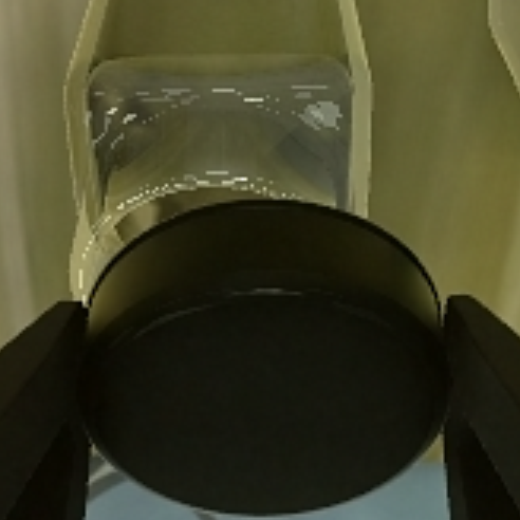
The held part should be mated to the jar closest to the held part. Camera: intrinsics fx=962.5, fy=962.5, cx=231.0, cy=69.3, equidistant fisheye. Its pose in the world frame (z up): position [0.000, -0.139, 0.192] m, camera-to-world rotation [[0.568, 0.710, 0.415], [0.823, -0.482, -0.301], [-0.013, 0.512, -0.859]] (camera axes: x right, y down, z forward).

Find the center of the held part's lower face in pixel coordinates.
(263, 336)
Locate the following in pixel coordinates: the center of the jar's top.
(217, 290)
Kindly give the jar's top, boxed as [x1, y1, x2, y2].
[68, 169, 369, 387]
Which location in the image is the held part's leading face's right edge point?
(439, 334)
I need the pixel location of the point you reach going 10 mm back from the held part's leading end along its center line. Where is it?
(264, 398)
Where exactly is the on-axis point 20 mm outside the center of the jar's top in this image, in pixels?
(213, 414)
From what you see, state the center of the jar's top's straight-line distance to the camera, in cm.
12.1 cm
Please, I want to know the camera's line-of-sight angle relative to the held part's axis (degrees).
46
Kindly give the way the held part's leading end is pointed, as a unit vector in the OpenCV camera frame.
[0.01, -0.50, 0.87]
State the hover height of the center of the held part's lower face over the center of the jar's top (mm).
6.1
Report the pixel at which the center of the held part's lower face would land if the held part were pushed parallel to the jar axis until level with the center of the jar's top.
(262, 302)
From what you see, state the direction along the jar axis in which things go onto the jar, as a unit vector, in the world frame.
[0.00, 0.00, -1.00]
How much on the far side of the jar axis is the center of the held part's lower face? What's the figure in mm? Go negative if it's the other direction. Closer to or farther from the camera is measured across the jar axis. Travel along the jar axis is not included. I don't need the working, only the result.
2.0
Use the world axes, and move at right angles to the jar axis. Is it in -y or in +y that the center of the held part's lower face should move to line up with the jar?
-y
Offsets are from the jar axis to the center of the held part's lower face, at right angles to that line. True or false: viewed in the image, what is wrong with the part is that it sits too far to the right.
True
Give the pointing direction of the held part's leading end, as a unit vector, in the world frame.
[0.01, -0.01, -1.00]
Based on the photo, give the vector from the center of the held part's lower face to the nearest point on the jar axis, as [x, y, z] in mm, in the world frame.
[-4.9, -3.5, 0.0]
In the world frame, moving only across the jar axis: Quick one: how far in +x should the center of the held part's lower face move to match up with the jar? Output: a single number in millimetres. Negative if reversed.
-4.9
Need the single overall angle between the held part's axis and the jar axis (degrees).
1
